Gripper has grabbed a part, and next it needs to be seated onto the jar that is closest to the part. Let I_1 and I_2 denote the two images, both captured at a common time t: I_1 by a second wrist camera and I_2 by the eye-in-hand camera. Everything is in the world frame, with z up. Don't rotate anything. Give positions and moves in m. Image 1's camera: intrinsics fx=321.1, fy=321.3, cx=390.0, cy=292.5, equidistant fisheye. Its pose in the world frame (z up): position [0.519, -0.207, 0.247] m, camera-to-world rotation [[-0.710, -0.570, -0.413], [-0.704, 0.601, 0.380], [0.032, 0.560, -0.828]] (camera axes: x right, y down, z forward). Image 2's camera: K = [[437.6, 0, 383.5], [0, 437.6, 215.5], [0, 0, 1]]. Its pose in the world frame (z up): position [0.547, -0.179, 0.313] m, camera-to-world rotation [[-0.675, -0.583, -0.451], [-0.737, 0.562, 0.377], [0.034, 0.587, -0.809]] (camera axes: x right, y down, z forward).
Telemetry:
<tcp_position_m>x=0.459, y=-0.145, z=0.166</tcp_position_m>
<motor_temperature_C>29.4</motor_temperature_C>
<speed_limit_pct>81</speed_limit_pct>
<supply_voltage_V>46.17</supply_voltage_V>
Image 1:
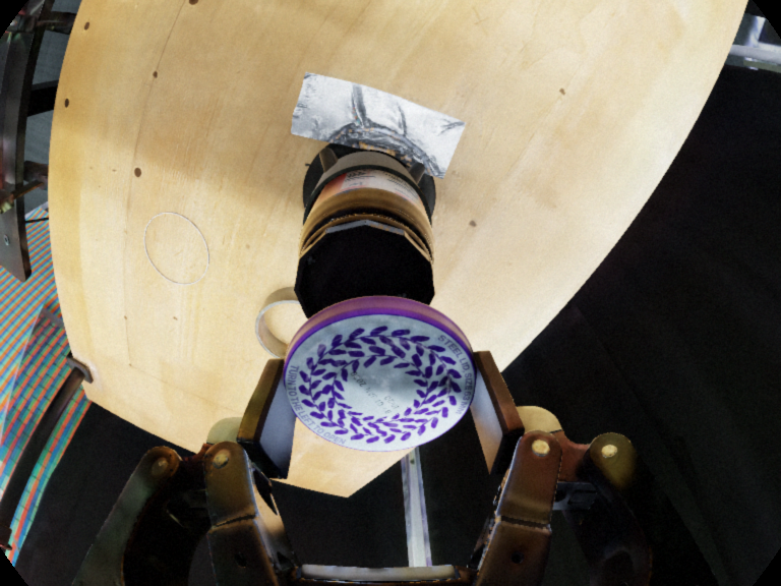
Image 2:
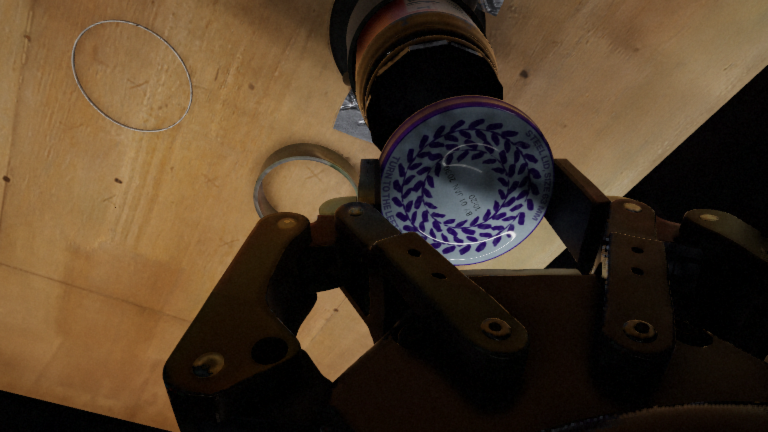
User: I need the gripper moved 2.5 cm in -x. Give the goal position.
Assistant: x=0.434, y=-0.145, z=0.166

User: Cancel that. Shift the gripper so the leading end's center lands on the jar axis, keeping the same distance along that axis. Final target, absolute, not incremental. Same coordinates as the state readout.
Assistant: x=0.471, y=-0.148, z=0.166
